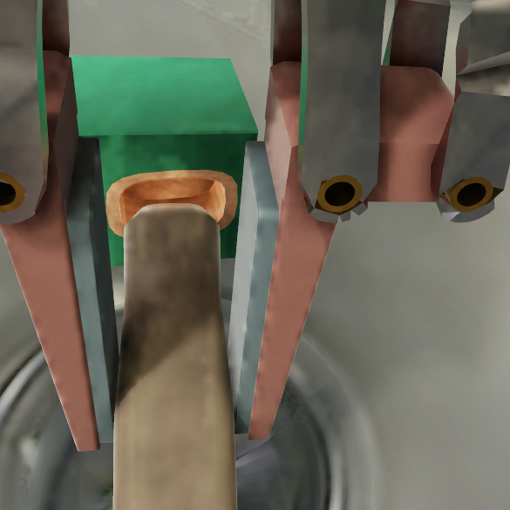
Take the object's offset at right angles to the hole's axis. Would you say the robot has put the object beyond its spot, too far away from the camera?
Yes

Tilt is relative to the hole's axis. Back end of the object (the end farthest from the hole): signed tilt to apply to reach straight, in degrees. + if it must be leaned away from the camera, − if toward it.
4°

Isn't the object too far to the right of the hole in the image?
No

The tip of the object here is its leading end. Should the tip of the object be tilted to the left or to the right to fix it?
The tip should be tilted to the left.
